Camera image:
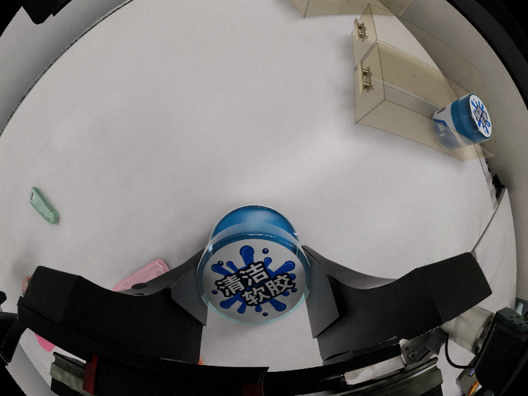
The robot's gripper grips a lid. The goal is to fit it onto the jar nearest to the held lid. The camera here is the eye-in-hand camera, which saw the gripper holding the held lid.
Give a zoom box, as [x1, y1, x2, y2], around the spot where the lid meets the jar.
[160, 160, 380, 380]
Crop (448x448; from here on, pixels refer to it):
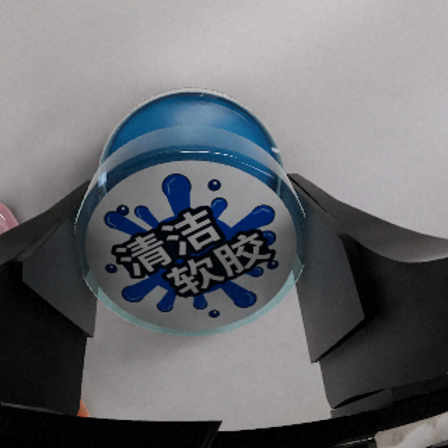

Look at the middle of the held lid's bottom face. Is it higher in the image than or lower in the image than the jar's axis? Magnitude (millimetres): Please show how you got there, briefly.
Leading end at [190, 226], jar at [191, 186]
Gap along the axis ≈ 13.9 mm
Pushed straight on, it lands at [190, 214]
Its miss has a component of 28.3 px down in the image
Scale that way ≈ 2.89 px/mm
Offset = 28.3 / 2.89 = 9.8 mm
Answer: 9.8 mm lower

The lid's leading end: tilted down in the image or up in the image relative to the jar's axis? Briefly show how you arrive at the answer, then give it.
Leading end at [190, 226]
10 mm back along its center line: [191, 245]
If it were straight, that would be at [190, 237]
The difference has a component of 8.2 px down in the image
At about 3.28 px/mm, that's 8.2 / 3.28 = 2.5 mm
Its rear end leans asin(2.5 / 10) = 14° that way, so its leading end points up in the image
Answer: Up

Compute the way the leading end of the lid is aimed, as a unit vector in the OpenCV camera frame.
[-0.05, -0.21, 0.98]

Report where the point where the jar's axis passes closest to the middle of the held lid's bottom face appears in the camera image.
[191, 196]
